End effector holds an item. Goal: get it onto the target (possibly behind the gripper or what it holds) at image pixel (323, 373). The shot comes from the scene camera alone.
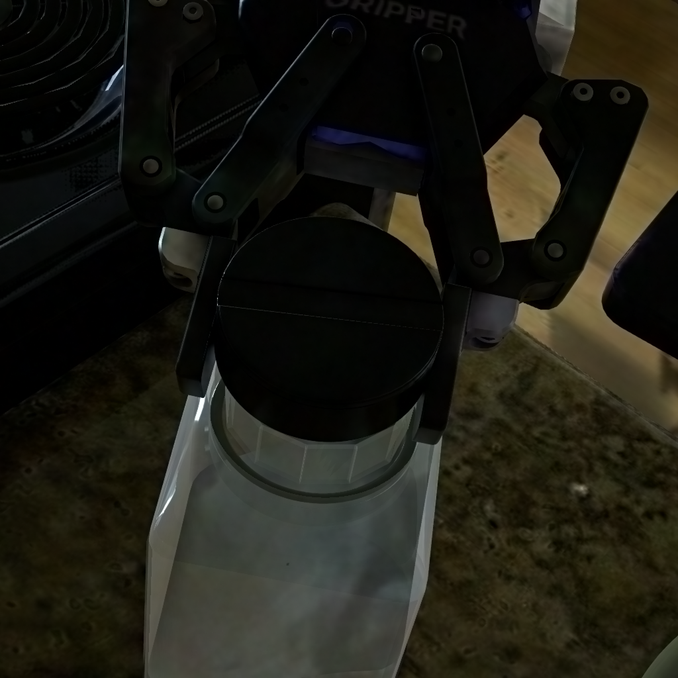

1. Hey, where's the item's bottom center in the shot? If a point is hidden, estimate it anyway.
[323, 347]

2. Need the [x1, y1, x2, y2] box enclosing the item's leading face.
[214, 261, 430, 442]

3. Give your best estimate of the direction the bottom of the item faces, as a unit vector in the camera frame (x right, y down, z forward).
[-0.12, 0.56, 0.82]

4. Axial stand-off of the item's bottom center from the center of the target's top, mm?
5.4 mm

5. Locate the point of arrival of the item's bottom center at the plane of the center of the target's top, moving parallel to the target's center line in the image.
[320, 361]

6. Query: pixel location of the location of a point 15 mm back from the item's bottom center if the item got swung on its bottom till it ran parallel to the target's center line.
[330, 307]

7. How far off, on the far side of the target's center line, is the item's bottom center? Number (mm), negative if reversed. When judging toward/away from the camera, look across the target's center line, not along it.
3.9

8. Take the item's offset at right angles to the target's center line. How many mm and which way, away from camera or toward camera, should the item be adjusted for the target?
3.9 mm toward the camera.

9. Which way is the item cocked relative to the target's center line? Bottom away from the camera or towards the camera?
away
